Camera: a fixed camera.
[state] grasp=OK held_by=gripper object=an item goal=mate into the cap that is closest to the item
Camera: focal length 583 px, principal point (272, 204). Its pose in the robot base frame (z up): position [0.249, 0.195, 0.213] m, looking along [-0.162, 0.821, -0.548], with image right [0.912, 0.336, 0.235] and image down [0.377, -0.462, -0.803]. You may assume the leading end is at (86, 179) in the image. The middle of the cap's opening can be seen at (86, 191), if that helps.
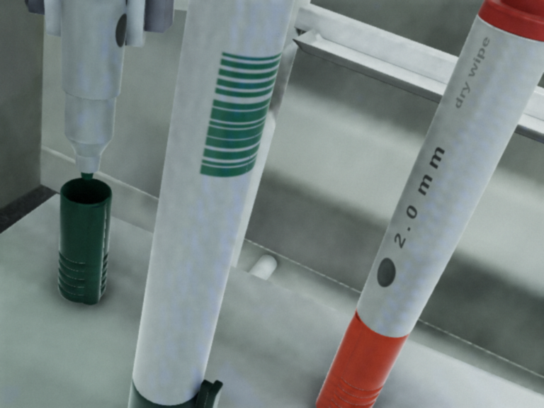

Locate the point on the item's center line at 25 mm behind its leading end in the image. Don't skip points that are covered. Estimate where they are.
(90, 105)
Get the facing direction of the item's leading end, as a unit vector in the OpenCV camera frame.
[-0.20, 0.84, 0.50]
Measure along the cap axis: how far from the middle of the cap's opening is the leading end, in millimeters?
5 mm
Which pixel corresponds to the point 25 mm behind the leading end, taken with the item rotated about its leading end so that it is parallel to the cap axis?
(92, 108)
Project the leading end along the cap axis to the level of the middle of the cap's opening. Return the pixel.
(85, 192)
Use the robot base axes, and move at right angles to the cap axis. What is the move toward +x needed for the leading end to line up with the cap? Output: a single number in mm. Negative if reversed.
0
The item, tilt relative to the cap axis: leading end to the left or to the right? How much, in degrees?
1 degree right
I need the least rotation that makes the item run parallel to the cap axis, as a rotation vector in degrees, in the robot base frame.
[3, 3, 0]
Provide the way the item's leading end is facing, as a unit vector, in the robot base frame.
[0.05, -0.05, -1.00]
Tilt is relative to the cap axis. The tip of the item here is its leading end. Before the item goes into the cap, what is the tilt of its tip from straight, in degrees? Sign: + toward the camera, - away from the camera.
+4°
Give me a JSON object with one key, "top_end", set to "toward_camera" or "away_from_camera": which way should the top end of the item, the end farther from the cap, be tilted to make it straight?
{"top_end": "toward_camera"}
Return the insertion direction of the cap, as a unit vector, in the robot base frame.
[0.00, 0.00, -1.00]
